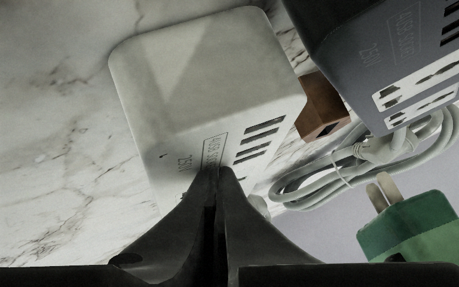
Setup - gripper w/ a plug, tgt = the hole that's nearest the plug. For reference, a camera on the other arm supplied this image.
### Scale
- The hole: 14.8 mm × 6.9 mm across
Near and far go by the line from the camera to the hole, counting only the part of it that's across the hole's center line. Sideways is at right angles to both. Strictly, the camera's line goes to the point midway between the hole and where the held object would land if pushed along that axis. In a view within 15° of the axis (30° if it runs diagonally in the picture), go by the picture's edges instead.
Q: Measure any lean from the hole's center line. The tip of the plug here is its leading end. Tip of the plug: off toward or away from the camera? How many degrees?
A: Away, 8°
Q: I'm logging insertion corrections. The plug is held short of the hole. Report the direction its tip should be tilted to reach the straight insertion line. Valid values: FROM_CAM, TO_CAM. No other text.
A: TO_CAM
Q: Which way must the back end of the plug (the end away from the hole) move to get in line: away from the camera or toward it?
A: Away from the camera
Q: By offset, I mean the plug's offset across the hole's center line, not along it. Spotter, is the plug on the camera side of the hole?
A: No
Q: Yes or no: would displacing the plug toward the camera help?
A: Yes
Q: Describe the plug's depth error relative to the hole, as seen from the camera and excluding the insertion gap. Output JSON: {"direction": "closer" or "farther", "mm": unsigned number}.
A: {"direction": "farther", "mm": 4.7}
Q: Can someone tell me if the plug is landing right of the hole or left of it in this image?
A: It's landing right of it.
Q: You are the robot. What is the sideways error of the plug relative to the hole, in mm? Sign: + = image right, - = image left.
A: +8.8 mm
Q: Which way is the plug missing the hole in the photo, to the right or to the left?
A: It's missing it to the right.
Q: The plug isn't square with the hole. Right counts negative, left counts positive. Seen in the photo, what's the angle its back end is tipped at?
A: -2°
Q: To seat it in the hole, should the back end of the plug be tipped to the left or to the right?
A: left
